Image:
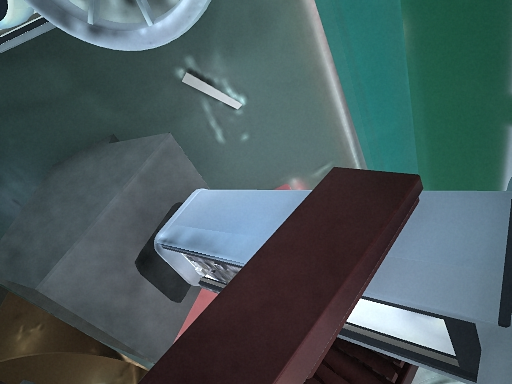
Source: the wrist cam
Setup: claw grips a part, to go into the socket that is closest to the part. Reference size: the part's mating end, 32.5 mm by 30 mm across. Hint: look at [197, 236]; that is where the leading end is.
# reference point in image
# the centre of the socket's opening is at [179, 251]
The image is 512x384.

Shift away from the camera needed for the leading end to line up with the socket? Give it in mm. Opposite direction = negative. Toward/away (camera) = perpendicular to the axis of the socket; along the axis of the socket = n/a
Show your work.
Leading end at [197, 236], socket at [179, 251]
Gap along the axis ≈ 5.3 mm
Pushed straight in, it lands at [187, 235]
Its miss has a component of 6.5 px away from the camera
Scale that way ≈ 1.75 px/mm
Offset = 6.5 / 1.75 = 3.7 mm
Answer: -3.7

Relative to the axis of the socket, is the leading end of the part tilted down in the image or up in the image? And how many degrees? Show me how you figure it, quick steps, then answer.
Leading end at [197, 236]
50 mm back along its center line: [294, 253]
If it were straight, that would be at [309, 244]
The difference has a component of 10.6 px down in the image
At about 3.2 px/mm, that's 10.6 / 3.2 = 3.3 mm
Its tail end leans asin(3.3 / 50) = 4° that way, so its leading end points up in the image
Answer: Up, 4°

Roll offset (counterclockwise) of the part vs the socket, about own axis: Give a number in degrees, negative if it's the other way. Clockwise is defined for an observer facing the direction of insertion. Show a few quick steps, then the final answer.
Across its leading end, its midline runs from [172, 268] to [219, 207]
Matched to the socket, that would run from [173, 269] to [218, 207]
So it's rolled about 2° clockwise
Answer: -2

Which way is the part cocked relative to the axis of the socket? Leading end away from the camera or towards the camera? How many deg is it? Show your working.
If it were straight, the part would be seen about 47° from end-on
It's seen about 37° from end-on
Its tail end leans 47 - 37 = 10° towards the camera, so its leading end points away from the camera
Answer: Away, 10°
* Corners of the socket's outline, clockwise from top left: [179, 196], [215, 241], [179, 307], [130, 265]
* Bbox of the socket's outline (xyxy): [130, 196, 215, 307]
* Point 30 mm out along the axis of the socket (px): [238, 258]
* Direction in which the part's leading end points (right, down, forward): [-0.72, -0.01, 0.69]
